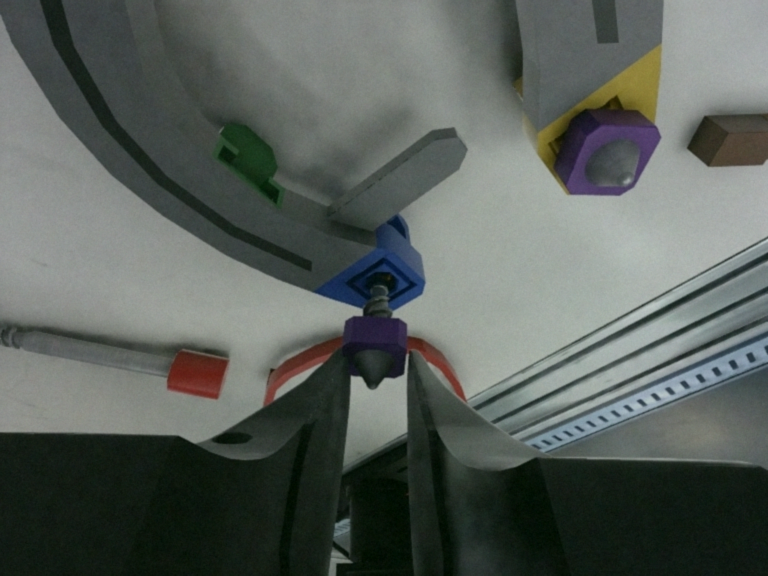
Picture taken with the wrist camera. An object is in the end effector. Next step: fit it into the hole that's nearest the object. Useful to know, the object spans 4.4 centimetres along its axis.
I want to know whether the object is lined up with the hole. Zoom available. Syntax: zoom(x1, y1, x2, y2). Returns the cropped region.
zoom(320, 260, 430, 370)
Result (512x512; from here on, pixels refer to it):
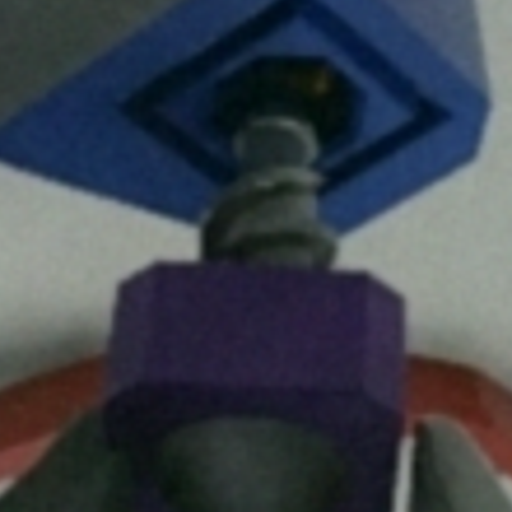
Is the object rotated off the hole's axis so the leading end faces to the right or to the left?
Right
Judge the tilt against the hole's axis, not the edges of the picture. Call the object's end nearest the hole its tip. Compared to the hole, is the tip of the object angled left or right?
Right.
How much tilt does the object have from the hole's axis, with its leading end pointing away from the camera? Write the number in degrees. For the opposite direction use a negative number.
-2
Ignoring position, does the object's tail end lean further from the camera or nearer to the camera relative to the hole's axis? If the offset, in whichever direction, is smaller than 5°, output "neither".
neither
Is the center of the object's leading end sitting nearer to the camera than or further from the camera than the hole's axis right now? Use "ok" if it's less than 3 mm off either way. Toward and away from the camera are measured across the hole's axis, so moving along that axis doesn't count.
ok
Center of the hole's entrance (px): [284, 113]
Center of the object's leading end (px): [277, 122]
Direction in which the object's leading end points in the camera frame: [0.05, -0.74, 0.68]
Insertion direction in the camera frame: [-0.04, -0.71, 0.70]
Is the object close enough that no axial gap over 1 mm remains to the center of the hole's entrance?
Yes
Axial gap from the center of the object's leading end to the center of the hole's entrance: 0.5 mm
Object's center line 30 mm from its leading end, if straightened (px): [292, 417]
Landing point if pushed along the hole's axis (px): [277, 118]
